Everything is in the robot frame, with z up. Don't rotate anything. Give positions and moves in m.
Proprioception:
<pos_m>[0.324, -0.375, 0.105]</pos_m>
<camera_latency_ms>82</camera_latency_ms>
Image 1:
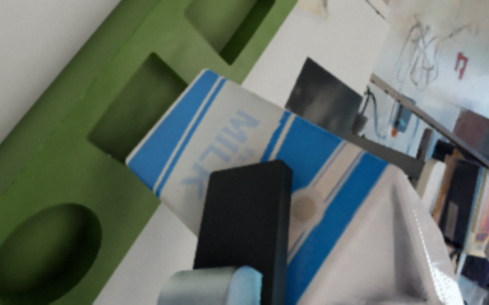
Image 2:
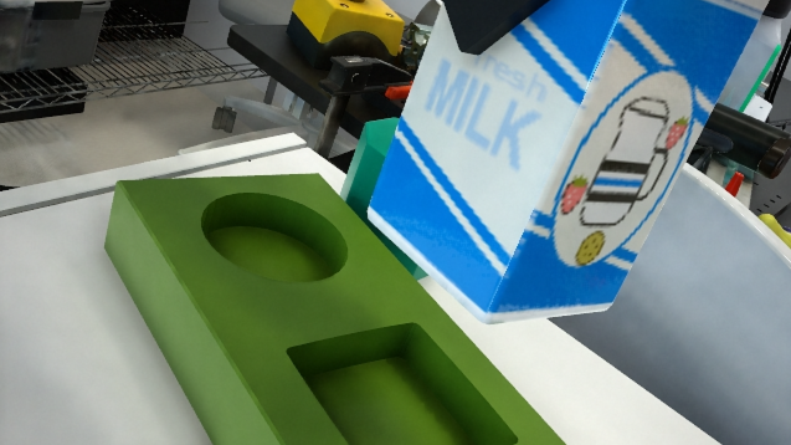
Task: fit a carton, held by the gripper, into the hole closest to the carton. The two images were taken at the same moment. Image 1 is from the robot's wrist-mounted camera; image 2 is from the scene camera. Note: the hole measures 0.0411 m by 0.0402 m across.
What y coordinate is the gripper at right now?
-0.375
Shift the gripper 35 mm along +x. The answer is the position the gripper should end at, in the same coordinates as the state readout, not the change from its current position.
[0.359, -0.375, 0.105]
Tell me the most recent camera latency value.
82 ms
